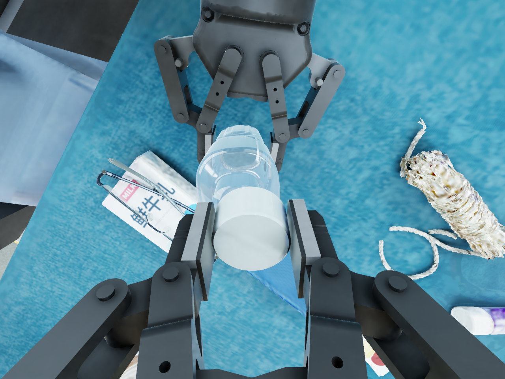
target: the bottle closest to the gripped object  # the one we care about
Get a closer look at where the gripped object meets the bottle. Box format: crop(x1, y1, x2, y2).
crop(170, 150, 310, 290)
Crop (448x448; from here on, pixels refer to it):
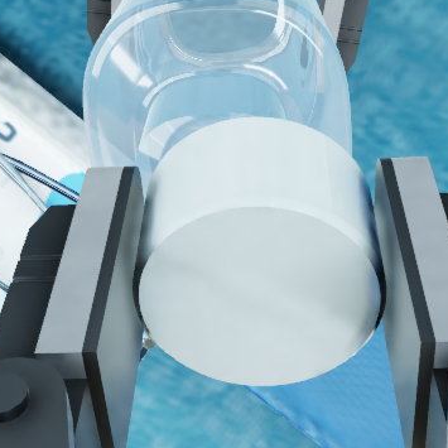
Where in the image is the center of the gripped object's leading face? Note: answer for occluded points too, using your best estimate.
(259, 214)
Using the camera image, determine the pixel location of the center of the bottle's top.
(217, 193)
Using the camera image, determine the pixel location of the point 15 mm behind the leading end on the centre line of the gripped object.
(259, 285)
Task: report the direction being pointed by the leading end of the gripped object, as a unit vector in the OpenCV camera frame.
[0.00, -0.56, 0.83]
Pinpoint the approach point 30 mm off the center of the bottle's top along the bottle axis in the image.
(213, 282)
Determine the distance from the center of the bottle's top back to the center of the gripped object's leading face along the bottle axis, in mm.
8 mm
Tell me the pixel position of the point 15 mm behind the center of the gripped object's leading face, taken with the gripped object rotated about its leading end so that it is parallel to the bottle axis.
(262, 258)
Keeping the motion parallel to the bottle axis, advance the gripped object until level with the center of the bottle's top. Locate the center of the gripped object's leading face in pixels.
(257, 195)
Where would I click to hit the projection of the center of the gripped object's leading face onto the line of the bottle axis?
(216, 212)
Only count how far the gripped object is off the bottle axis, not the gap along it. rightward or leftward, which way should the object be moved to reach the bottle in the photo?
leftward
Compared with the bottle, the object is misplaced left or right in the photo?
Right
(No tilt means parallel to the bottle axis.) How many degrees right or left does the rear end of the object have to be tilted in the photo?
2° right.
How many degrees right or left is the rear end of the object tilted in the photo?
2° left.
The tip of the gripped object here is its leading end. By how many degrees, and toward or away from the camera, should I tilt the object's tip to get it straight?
17 degrees, away from the camera.
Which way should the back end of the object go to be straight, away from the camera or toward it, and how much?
Toward the camera, 17 degrees.
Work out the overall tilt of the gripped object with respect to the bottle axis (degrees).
17°
